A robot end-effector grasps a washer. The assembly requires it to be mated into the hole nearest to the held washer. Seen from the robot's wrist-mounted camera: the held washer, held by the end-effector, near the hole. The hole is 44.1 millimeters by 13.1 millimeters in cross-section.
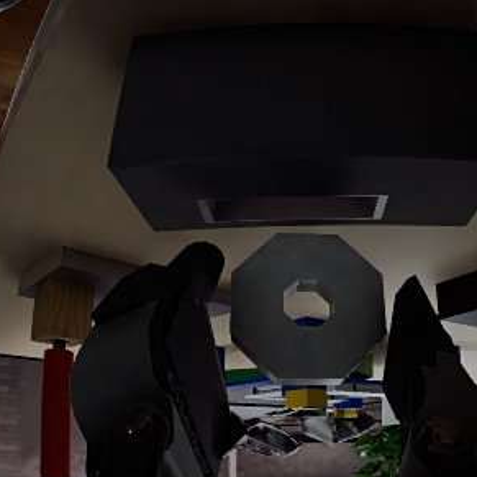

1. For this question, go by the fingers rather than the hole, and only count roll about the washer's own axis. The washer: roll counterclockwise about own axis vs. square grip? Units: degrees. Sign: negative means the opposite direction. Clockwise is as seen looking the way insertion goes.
-6
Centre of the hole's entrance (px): (292, 208)
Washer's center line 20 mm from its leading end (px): (307, 307)
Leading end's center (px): (305, 240)
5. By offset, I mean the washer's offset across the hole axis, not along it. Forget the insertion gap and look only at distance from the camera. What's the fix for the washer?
Move it toward the camera.
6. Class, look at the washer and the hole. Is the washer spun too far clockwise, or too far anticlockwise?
clockwise
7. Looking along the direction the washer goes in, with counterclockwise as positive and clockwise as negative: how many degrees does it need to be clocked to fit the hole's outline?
5°
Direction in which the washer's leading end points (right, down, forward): [-0.01, -0.96, 0.28]
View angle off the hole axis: 64°
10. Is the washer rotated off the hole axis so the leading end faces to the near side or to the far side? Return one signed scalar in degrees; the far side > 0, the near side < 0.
5
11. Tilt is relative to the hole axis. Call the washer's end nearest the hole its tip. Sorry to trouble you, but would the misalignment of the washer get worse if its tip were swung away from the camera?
Yes
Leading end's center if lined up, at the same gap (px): (292, 225)
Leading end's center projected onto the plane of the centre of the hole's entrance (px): (305, 224)
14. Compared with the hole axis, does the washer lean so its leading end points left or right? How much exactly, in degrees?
0°
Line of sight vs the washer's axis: 62°
